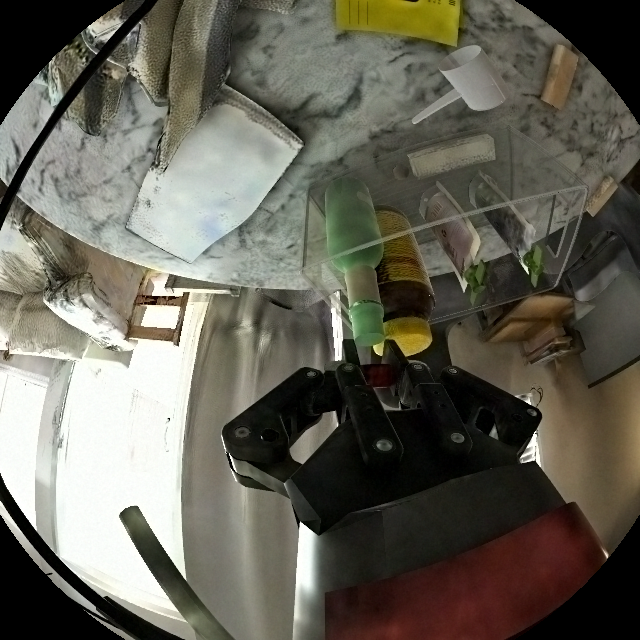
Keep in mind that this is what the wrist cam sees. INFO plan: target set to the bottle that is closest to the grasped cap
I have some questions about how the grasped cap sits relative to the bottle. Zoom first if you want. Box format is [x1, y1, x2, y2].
[310, 300, 420, 410]
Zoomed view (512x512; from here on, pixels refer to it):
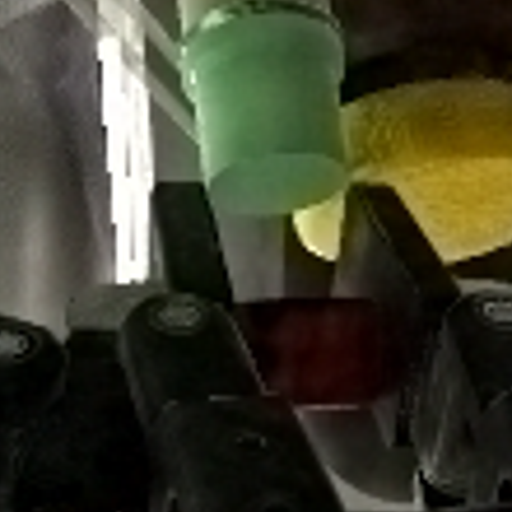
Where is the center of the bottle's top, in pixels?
(277, 185)
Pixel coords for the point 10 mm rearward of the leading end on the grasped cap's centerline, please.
(290, 383)
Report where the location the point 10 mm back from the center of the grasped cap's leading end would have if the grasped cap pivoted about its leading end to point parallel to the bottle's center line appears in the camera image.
(295, 380)
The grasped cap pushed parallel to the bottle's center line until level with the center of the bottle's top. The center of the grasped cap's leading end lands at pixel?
(269, 147)
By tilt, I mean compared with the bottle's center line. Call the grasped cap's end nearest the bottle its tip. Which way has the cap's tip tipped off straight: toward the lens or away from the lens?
Toward the lens, by 14°.
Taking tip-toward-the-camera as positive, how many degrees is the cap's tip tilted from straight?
14 degrees
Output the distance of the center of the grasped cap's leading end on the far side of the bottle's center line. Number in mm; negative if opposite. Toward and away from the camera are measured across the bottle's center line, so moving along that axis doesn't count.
-13
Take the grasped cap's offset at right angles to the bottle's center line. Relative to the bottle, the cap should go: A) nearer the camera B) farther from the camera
B
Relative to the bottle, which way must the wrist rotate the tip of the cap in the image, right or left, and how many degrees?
Left, 4 degrees
